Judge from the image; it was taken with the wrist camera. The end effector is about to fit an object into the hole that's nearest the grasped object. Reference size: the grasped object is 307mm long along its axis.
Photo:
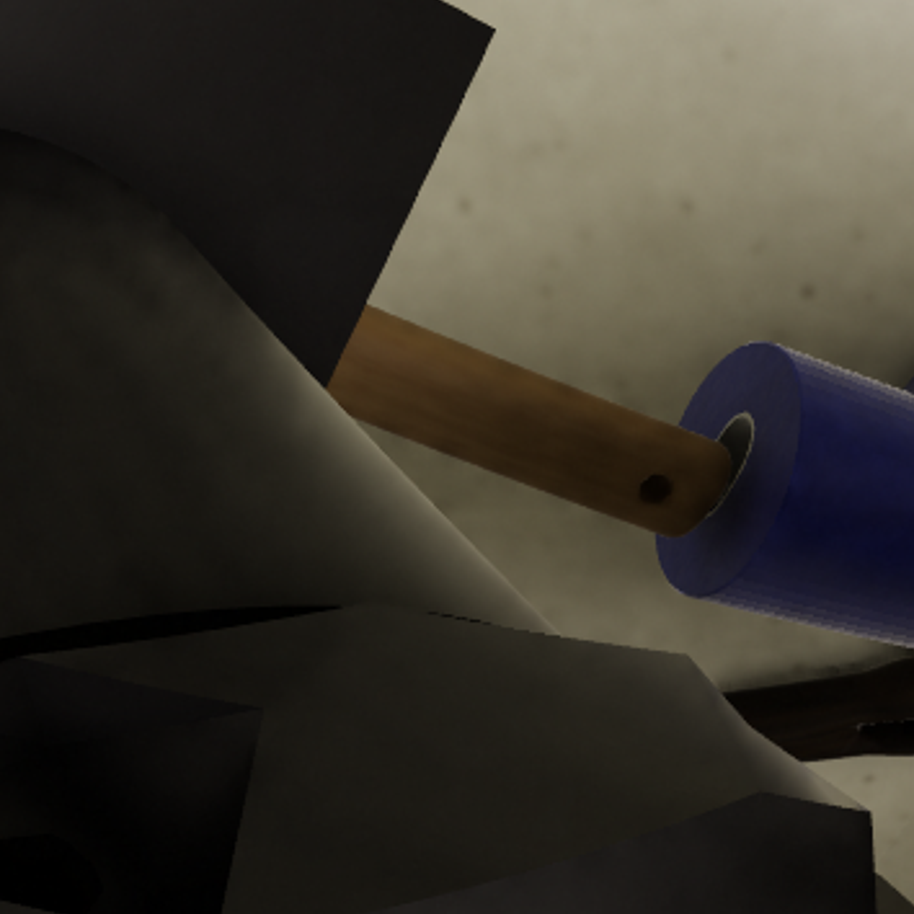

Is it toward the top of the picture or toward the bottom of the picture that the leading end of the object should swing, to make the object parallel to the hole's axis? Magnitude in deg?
up, 3°
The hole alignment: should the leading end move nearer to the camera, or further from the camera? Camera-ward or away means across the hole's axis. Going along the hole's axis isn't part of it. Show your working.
Leading end at x=711, y=497, hole at x=721, y=467
Gap along the axis ≈ 3.1 mm
Pushed straight in, it lands at x=725, y=501
Its miss has a component of 14.0 px nearer to the camera
Scale that way ≈ 2.49 px/mm
Offset = 14.0 / 2.49 = 5.6 mm
=> further
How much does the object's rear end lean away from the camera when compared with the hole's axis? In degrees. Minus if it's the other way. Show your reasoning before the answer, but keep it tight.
Leading end at x=711, y=497
50 mm back along its center line: x=479, y=410
If it were straight, that would be at x=468, y=421
The difference has a component of 5.8 px nearer to the camera
At about 1.52 px/mm, that's 5.8 / 1.52 = 3.8 mm
Its rear end leans asin(3.8 / 50) = 4° that way, so its leading end points further from the camera
=> -4
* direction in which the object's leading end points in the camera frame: [0.90, 0.40, 0.19]
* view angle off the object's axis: 57°
